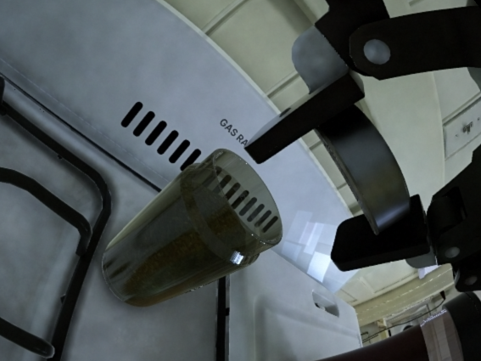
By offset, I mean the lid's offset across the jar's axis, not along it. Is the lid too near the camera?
No
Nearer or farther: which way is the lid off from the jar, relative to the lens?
Farther
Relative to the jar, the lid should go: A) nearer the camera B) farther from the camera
A
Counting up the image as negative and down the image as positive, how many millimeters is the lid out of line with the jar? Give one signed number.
+11.4 mm
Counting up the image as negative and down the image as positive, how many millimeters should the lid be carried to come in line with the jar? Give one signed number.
-11.4 mm
